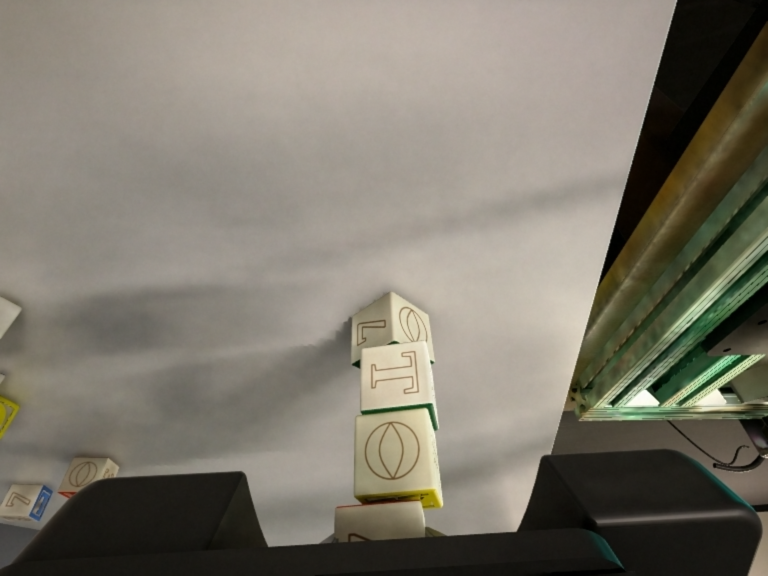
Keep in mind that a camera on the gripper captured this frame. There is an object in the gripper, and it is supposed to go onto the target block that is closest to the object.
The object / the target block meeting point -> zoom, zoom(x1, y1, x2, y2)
zoom(250, 336, 490, 576)
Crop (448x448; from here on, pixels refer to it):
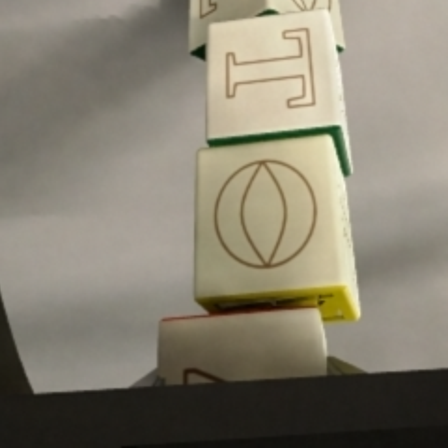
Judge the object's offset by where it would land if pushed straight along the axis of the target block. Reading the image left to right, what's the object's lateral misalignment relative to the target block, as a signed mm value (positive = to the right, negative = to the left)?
-7.1 mm
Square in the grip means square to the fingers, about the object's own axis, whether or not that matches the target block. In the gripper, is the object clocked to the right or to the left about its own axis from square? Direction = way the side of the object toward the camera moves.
Left
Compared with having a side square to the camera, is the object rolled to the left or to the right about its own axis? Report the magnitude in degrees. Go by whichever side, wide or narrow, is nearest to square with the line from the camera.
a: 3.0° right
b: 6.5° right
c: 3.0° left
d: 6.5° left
d
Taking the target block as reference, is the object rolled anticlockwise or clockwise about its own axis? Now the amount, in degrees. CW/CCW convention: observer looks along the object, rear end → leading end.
Clockwise, 4.6°
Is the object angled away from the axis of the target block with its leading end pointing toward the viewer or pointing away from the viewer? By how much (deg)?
Toward, 0.4°
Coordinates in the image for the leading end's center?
[247, 326]
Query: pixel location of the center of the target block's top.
[281, 312]
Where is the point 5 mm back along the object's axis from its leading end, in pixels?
[248, 355]
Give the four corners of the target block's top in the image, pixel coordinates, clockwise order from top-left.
[190, 302], [348, 288], [361, 321], [226, 332]
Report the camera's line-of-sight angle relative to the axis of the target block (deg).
78.6°
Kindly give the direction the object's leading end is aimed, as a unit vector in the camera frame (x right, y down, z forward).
[-0.06, -0.76, 0.65]
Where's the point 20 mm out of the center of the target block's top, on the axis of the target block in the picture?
[288, 434]
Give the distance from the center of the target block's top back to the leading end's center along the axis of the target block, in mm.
2.2 mm
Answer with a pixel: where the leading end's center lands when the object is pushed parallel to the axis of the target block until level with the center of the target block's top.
[246, 313]
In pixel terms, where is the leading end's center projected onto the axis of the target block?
[282, 324]
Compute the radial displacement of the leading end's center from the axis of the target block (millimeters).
7.1 mm
